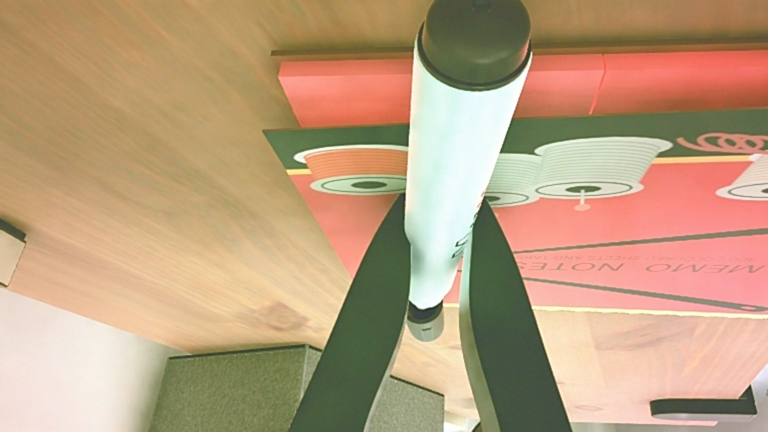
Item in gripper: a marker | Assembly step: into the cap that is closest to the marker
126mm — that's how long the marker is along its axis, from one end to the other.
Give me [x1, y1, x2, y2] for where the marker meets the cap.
[380, 260, 480, 360]
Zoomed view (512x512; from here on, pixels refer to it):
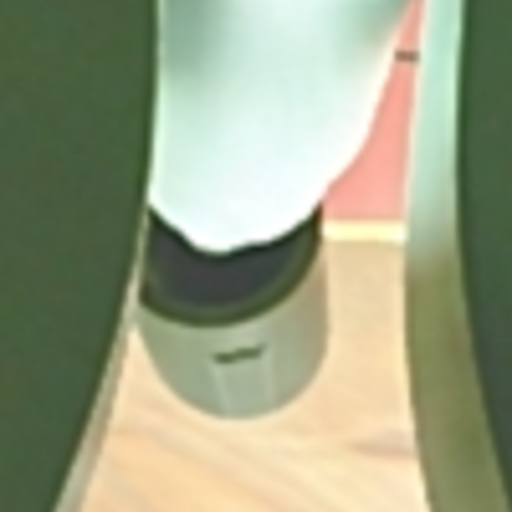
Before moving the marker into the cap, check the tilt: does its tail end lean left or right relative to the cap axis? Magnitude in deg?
7 degrees right
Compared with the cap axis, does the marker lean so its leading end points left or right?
Left
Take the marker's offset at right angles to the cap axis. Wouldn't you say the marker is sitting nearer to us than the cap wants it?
Yes
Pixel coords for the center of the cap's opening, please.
(210, 215)
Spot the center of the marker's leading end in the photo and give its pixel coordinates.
(214, 227)
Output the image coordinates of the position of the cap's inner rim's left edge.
(119, 235)
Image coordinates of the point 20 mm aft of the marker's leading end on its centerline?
(233, 133)
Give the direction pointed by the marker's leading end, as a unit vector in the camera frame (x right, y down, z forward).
[0.01, 0.43, 0.90]
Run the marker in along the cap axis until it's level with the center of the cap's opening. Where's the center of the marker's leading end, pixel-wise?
(217, 242)
